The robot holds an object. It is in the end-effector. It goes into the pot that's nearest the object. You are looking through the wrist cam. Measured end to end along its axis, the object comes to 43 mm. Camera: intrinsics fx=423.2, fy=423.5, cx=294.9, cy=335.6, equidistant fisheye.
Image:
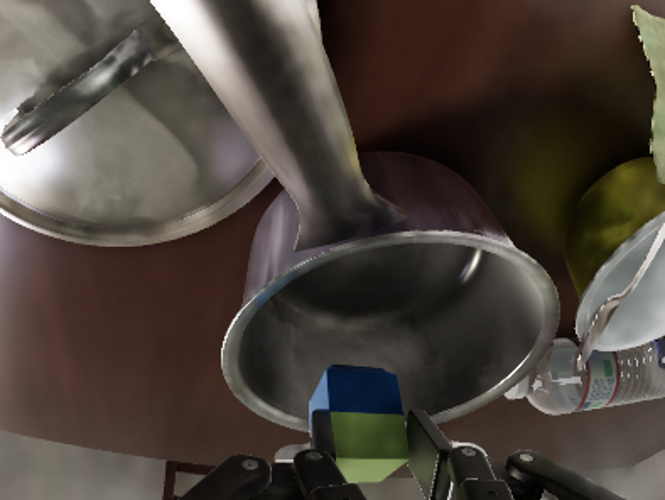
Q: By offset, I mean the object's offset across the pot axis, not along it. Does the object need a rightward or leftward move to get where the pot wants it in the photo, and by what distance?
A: Rightward, 21.9 mm
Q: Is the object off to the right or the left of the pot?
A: It's off to the left.
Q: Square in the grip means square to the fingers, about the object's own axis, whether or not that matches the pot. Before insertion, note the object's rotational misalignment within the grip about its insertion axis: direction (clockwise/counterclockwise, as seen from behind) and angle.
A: Clockwise, 10°
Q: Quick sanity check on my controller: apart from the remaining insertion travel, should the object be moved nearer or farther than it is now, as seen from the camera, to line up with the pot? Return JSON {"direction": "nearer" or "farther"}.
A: {"direction": "nearer"}
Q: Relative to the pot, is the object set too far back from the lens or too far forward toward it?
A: Too far back from the lens, 4.5 mm.
